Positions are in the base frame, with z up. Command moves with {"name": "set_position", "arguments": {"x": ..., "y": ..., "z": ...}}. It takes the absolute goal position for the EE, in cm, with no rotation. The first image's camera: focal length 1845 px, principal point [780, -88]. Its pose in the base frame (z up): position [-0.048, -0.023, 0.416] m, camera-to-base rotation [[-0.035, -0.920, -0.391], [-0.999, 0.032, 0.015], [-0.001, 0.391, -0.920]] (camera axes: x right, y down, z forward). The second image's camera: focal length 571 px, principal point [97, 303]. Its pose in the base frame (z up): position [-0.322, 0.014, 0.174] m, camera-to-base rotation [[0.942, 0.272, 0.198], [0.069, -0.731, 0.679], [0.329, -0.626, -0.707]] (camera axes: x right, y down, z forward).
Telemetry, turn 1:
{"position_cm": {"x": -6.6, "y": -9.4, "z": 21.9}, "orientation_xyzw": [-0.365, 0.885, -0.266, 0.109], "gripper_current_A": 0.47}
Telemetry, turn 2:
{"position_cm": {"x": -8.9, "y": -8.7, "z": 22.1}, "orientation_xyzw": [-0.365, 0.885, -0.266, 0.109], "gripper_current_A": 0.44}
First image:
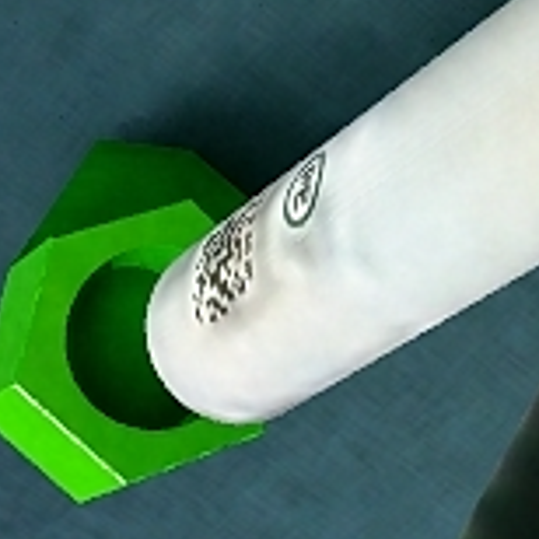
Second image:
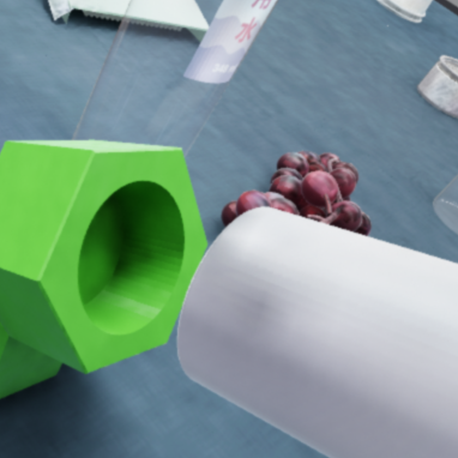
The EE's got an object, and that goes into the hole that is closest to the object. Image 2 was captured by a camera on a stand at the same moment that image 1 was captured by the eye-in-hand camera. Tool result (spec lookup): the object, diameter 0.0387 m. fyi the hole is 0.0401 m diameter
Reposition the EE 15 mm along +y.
{"name": "set_position", "arguments": {"x": -8.9, "y": -7.2, "z": 22.1}}
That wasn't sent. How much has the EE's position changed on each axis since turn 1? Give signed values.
{"x": -2.3, "y": 0.7, "z": 0.2}
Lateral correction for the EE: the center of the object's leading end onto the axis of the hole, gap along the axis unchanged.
{"name": "set_position", "arguments": {"x": -8.4, "y": -8.3, "z": 22.0}}
